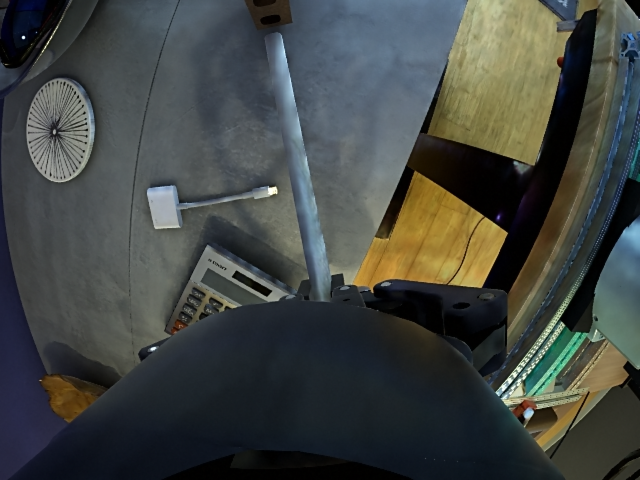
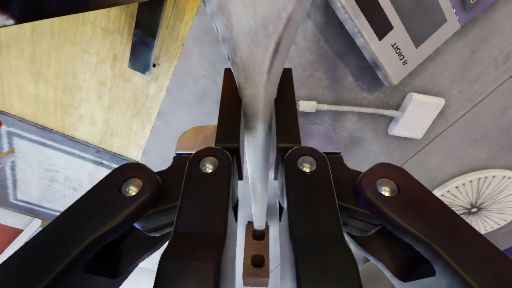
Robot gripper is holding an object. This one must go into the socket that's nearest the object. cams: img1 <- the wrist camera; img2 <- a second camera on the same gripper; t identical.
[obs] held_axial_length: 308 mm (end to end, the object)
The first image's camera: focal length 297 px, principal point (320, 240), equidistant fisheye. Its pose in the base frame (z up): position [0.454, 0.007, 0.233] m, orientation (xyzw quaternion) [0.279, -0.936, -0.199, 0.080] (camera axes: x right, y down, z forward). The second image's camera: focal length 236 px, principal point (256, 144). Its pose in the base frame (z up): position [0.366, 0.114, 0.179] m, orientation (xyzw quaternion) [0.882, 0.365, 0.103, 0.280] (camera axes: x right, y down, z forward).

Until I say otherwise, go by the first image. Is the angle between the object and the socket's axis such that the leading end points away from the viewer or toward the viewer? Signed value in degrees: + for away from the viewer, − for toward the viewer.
+9
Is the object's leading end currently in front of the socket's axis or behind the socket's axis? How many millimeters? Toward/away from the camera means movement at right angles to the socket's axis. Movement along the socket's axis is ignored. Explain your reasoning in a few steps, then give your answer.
The first image: leading end at (272, 36), socket at (270, 19)
The second image: leading end at (259, 225), socket at (258, 234)
Let g be the gap along the axis, d the offset away from the first image's camera, and s the offset to the right in the first image
s ≈ -0.4 mm
In the first image it looks 11.5 mm out along the axis: 0.85 g + 0.52 d = 11.5
In the second image it looks 8.7 mm out along the axis: 0.37 g + 0.93 d + 0.05 s = 8.7
Solving: g = 10.3 mm, d = 5.3 mm
Final answer: 5.3 mm behind
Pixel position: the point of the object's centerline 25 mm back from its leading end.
(278, 66)
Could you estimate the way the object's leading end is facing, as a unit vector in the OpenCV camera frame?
[-0.20, -0.98, -0.06]
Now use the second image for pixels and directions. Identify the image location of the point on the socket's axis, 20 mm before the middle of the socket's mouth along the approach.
(258, 226)
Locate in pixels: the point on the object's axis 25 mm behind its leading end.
(259, 217)
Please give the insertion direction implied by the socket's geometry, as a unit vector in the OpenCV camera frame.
[0.00, 0.68, 0.73]
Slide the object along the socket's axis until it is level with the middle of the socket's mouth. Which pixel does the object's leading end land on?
(259, 229)
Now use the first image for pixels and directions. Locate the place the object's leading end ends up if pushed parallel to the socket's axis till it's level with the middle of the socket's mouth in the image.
(270, 23)
